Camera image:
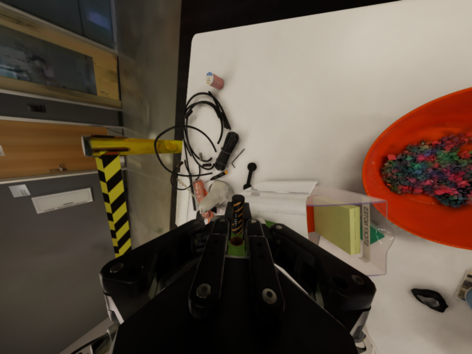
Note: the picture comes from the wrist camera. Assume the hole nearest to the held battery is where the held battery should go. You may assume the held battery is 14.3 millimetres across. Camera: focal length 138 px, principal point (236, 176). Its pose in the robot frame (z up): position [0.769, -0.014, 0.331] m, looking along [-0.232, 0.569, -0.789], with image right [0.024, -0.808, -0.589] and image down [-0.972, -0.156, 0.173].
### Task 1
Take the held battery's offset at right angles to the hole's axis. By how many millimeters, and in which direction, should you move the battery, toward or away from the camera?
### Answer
4.1 mm toward the camera

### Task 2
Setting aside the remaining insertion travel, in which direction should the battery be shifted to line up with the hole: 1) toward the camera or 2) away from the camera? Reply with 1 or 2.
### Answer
1

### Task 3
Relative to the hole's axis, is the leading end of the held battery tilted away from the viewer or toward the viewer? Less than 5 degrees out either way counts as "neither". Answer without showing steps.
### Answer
away

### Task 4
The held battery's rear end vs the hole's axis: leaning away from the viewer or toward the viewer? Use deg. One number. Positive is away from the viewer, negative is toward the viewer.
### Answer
-13

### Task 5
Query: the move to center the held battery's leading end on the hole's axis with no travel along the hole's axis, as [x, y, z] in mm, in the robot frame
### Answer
[0.0, -2.2, 3.5]

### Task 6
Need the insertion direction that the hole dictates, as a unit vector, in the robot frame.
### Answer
[-1.00, 0.00, 0.00]

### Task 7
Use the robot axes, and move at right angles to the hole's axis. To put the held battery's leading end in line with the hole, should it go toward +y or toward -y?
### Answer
-y

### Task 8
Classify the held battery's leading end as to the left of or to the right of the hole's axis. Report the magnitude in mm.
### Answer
0.2 mm right
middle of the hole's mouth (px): (236, 241)
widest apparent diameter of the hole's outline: 13 px
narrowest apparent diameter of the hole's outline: 9 px
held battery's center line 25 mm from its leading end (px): (237, 215)
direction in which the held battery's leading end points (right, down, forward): [-0.02, 0.90, 0.44]
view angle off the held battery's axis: 42 degrees
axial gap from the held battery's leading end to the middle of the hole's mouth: 11.3 mm
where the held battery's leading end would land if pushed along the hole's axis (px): (236, 238)
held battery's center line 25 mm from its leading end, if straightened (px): (237, 212)
